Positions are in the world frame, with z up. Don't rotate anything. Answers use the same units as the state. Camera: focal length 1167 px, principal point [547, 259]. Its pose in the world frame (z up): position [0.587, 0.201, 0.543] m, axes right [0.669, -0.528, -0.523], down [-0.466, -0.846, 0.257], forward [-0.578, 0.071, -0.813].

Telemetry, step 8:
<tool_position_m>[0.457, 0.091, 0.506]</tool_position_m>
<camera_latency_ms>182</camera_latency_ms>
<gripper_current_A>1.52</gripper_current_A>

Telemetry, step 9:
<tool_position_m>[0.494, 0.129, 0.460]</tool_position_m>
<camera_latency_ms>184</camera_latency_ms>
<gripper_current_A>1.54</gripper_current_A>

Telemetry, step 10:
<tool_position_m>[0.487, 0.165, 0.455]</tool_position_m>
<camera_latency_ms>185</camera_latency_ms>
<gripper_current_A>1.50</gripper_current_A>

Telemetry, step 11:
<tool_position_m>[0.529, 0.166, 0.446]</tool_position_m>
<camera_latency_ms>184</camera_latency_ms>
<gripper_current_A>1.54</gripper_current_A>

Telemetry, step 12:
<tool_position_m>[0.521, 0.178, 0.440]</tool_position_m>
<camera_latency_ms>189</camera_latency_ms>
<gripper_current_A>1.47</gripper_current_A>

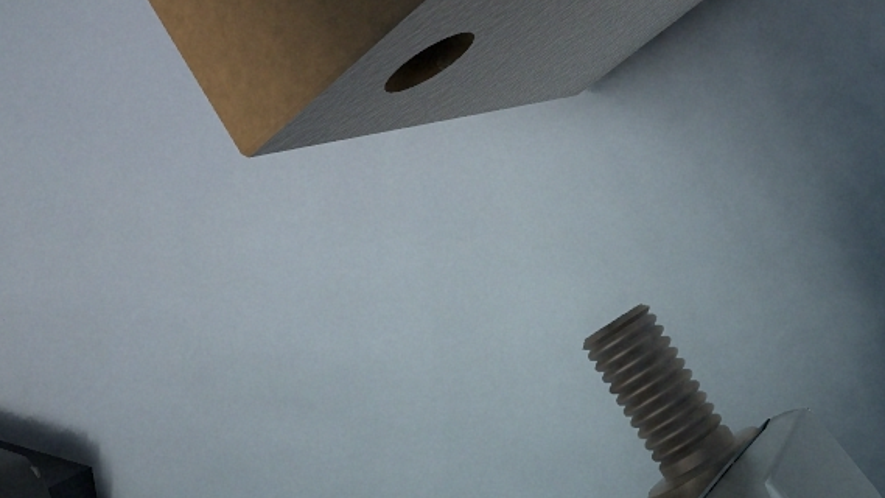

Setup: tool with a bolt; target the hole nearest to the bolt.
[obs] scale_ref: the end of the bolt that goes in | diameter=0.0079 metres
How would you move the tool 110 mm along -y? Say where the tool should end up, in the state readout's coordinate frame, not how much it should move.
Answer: [0.521, 0.068, 0.440]
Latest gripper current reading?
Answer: 1.47 A
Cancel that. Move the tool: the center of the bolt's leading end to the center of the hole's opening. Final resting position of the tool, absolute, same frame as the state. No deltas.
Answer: [0.521, 0.209, 0.443]
